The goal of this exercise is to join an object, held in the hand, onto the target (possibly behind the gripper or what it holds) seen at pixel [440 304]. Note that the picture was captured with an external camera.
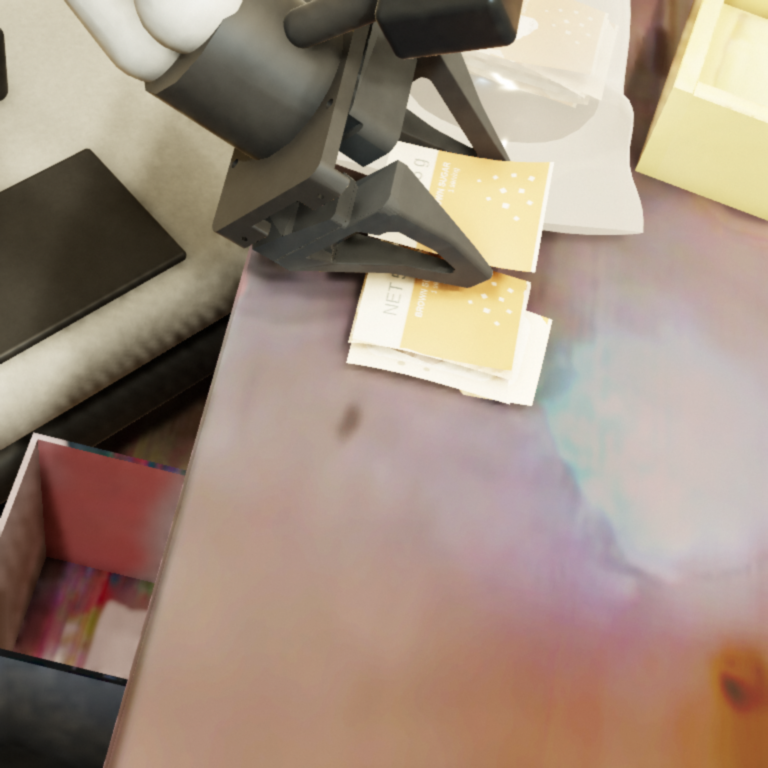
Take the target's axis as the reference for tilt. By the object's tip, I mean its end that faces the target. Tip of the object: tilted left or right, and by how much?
Right by 3°

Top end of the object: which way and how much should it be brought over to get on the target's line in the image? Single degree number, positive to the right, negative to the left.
3°

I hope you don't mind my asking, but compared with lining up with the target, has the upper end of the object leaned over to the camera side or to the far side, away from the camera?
Camera side

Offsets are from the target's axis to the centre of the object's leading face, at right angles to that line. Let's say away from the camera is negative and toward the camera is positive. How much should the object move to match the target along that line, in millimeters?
+28 mm

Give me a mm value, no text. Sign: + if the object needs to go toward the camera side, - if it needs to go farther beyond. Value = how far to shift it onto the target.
28
